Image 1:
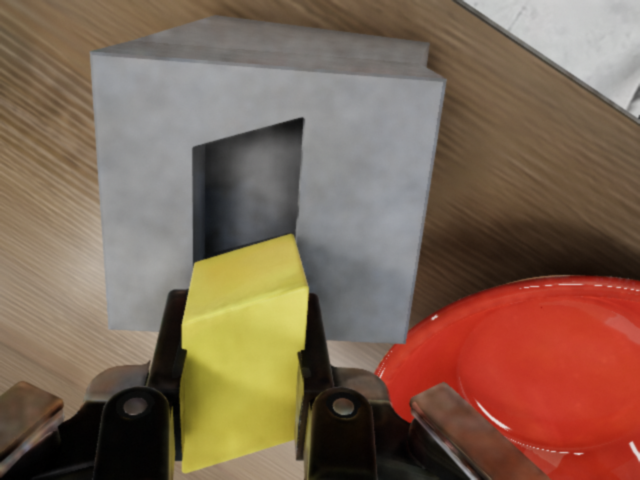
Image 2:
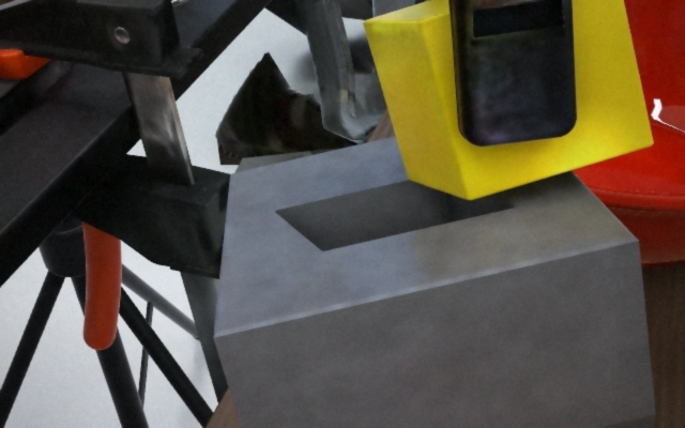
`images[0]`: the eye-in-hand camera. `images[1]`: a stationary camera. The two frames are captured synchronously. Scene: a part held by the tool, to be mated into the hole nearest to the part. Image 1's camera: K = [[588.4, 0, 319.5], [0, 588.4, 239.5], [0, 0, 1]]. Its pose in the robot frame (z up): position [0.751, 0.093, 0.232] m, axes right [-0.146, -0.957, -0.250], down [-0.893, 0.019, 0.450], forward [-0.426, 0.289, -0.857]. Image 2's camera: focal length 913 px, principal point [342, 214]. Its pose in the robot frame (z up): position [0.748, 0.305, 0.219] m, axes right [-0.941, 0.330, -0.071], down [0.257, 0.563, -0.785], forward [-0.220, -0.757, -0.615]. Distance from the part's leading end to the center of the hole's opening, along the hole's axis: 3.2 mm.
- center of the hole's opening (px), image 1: [246, 206]
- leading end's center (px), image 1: [242, 312]
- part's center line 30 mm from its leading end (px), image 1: [240, 367]
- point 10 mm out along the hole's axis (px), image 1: [242, 219]
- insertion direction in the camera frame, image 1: [-0.03, -0.38, 0.92]
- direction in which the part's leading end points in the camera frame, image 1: [-0.11, -0.32, 0.94]
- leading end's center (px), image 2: [523, 163]
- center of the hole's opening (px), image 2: [387, 209]
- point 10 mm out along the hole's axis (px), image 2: [378, 166]
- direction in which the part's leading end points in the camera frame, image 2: [0.28, 0.91, 0.31]
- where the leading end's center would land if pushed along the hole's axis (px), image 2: [525, 177]
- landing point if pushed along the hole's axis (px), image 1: [243, 307]
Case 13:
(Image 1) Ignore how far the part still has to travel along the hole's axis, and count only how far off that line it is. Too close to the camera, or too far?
Too far.
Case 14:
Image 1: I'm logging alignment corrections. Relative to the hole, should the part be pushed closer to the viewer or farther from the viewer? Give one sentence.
It should be pushed closer to the viewer.
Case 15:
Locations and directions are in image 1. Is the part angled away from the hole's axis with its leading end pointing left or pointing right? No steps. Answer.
left
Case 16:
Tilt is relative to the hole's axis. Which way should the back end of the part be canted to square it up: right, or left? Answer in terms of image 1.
It should be canted left.
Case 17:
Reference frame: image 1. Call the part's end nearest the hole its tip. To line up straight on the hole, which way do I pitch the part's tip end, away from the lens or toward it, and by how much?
Toward the lens, 5°
